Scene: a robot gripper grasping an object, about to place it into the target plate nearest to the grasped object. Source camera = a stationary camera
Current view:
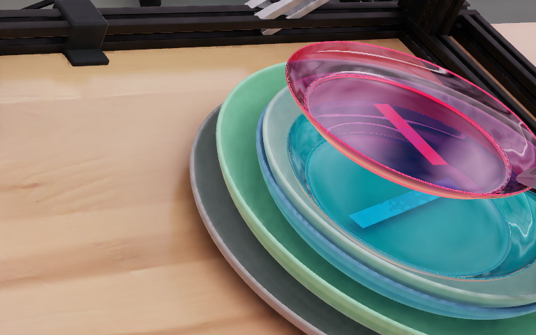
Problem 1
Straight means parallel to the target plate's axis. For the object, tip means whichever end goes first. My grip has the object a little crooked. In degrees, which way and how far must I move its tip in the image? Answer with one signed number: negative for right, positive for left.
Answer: 2°
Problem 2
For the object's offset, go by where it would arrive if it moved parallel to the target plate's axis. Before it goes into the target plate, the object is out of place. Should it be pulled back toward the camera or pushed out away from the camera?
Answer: Pulled back
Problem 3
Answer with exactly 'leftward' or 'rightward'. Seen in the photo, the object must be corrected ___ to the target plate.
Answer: rightward
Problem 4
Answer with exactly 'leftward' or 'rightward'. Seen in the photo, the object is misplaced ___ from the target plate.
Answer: leftward
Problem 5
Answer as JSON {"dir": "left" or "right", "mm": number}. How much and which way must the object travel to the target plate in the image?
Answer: {"dir": "right", "mm": 22.0}
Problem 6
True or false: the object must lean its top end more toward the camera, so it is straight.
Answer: True
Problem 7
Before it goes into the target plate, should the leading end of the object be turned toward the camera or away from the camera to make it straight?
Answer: away
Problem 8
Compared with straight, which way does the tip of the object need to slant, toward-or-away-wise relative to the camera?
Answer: Away from the camera
